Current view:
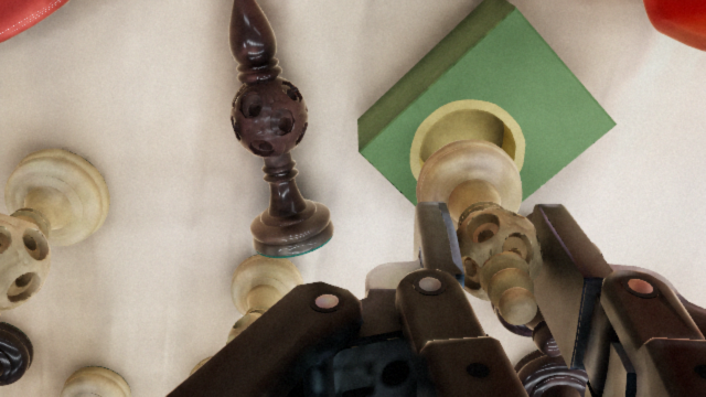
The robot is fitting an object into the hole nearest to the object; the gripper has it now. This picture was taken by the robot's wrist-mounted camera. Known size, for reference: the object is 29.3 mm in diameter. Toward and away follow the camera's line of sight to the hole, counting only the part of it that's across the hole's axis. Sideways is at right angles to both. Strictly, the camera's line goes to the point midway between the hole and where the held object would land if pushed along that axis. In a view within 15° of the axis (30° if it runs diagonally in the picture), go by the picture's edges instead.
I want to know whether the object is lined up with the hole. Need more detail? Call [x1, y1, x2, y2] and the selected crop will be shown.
[260, 20, 580, 340]
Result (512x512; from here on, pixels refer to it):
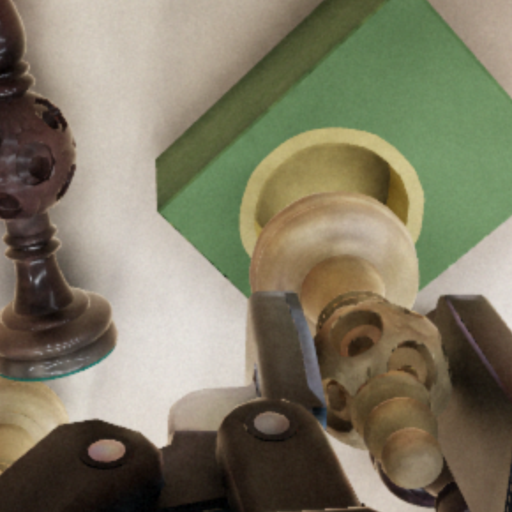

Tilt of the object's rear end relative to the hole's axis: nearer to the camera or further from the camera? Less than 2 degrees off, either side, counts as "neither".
neither

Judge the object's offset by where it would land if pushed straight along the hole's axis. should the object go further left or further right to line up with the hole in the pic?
further right

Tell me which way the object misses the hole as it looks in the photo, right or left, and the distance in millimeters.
Left, 3.8 millimeters

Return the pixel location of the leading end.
(331,266)

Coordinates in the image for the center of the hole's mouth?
(331,216)

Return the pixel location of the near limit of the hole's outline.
(302,148)

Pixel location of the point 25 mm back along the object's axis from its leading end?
(355,327)

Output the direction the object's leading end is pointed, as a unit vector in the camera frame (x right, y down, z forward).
[0.00, -0.40, 0.91]

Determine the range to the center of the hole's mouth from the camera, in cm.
21.8 cm

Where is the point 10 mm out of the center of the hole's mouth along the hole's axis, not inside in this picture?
(339,234)

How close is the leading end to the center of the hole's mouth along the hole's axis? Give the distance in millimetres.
23.1 mm

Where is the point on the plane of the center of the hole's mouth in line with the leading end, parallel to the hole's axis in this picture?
(312,221)

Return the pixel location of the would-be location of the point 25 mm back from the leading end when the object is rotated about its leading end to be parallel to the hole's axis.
(356,327)
